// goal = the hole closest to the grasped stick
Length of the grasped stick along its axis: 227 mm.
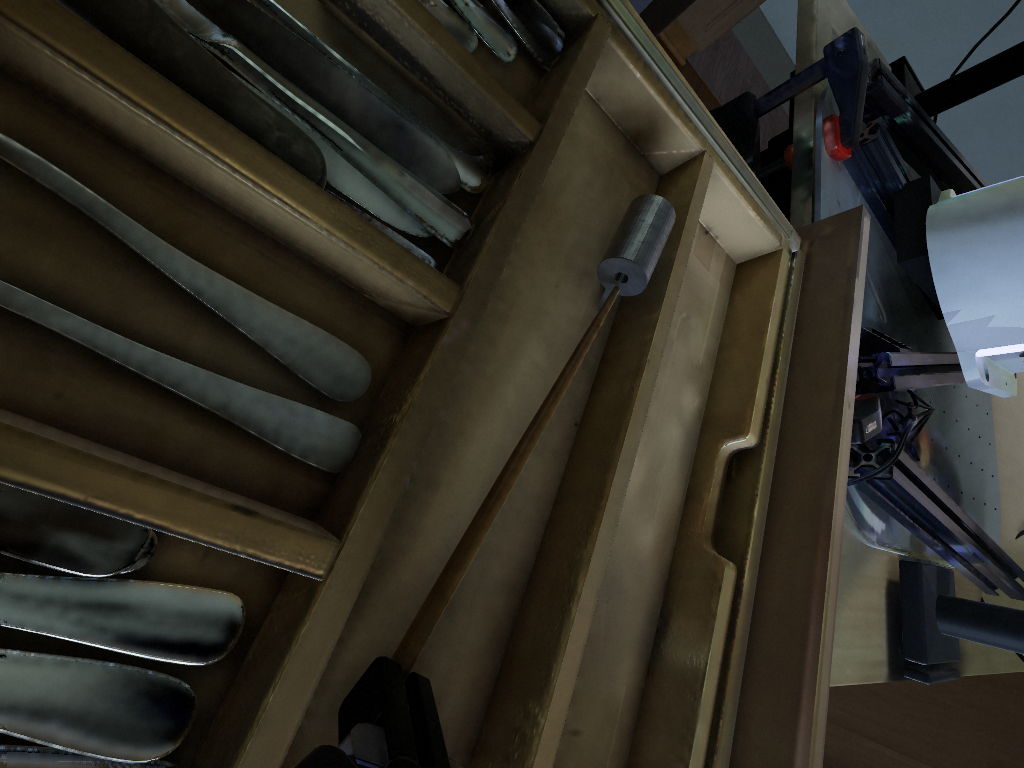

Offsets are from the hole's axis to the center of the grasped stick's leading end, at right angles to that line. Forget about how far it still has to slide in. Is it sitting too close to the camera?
No
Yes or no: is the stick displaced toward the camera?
No
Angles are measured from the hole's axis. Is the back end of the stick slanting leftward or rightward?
It slants leftward.
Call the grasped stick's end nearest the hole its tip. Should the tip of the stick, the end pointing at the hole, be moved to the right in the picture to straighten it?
No
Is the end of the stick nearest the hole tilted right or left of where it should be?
right
